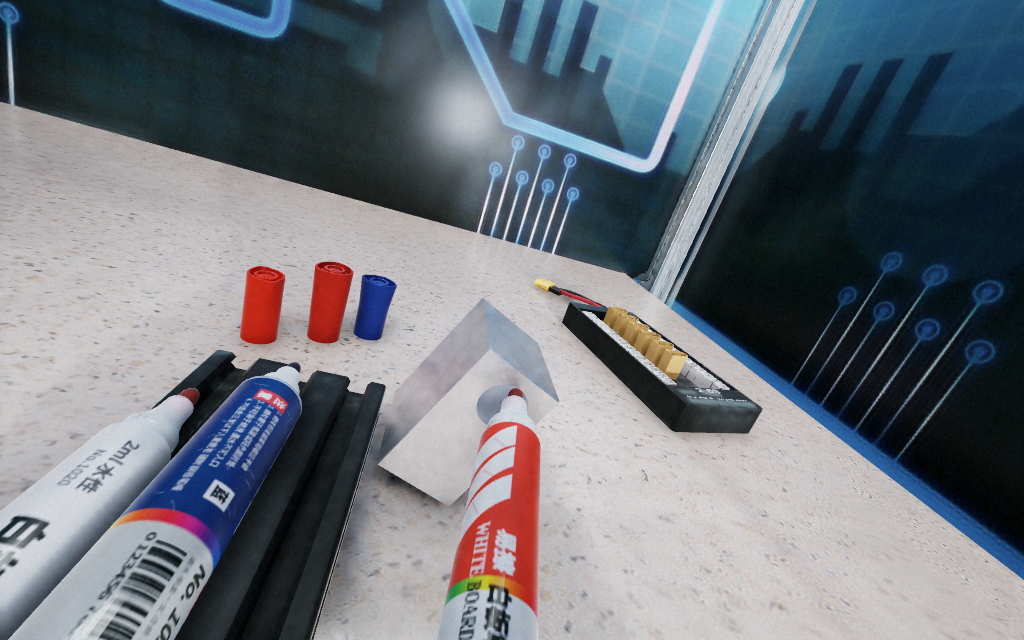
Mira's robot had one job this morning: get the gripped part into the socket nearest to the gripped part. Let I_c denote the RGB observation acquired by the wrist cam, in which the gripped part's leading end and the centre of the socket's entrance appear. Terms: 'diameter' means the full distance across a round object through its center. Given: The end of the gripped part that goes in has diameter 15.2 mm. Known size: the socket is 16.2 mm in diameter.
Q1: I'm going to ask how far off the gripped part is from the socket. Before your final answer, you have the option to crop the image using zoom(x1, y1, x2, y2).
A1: zoom(410, 280, 660, 530)
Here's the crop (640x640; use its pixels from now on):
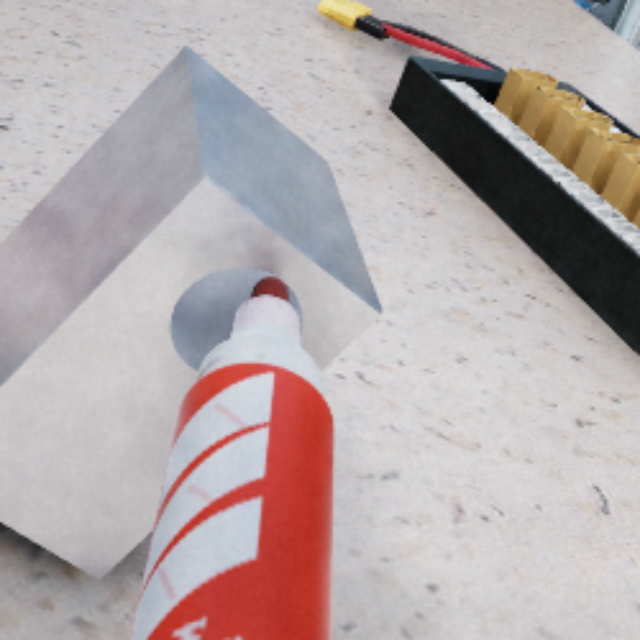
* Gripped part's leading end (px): (271, 283)
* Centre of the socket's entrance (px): (237, 325)
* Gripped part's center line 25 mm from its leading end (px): (256, 418)
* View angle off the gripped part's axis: 32°
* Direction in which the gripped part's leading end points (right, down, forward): [0.07, -0.38, 0.92]
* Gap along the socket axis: 0.0014 m
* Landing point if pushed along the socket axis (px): (270, 276)
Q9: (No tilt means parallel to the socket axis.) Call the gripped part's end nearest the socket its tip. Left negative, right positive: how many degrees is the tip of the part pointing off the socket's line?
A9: 10°
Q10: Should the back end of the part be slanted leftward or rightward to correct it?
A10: It should be slanted rightward.
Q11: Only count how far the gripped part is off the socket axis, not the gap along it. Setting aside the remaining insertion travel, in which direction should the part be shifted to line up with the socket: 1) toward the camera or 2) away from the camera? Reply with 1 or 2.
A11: 2
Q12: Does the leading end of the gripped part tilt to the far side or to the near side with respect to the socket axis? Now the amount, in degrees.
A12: Far side, 2°
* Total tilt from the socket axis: 10°
